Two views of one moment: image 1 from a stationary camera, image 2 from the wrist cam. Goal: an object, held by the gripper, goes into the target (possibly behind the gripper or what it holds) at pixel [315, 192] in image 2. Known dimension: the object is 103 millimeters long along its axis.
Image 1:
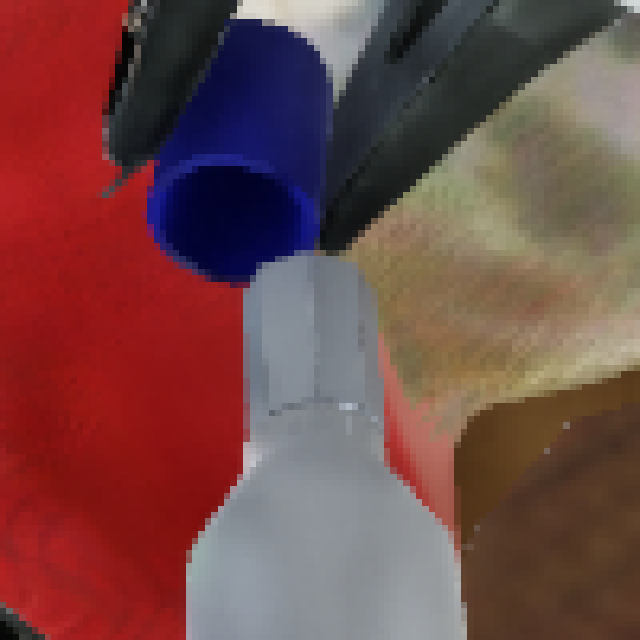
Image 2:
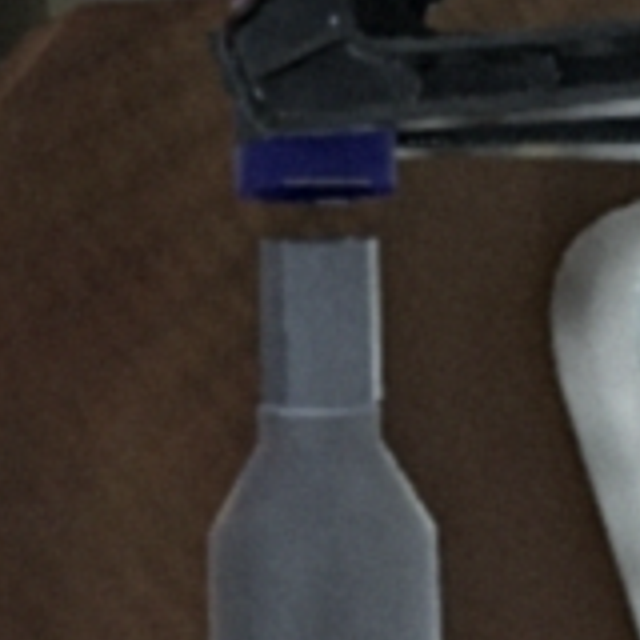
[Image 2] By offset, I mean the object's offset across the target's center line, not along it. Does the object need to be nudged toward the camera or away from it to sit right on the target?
Toward it
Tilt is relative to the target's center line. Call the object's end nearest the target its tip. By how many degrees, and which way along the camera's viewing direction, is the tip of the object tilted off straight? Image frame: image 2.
9° toward the camera
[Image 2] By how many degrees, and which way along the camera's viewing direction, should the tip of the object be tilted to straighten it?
9° away from the camera
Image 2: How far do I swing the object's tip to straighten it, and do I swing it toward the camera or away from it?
9°, away from the camera
